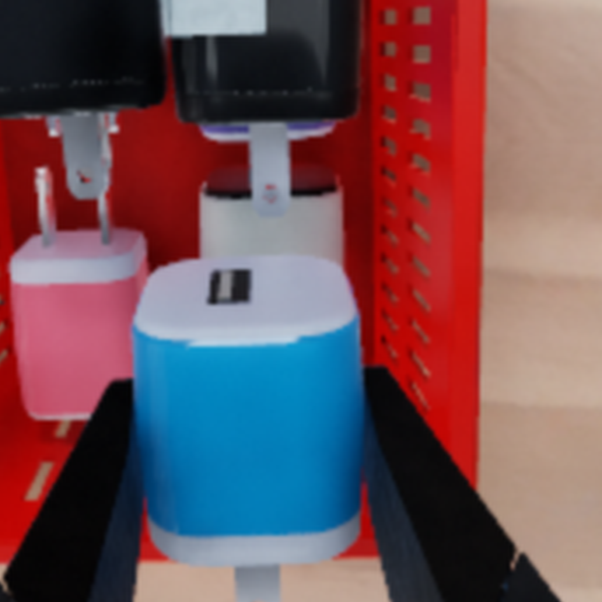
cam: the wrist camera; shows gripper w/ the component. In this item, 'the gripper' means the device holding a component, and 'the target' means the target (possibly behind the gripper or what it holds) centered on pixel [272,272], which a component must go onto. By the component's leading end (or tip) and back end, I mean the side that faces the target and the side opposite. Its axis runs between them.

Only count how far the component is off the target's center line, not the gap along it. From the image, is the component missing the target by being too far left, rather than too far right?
Yes
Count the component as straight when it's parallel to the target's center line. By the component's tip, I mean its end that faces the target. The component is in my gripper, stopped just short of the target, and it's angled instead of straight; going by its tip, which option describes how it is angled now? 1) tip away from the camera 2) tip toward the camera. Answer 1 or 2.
2
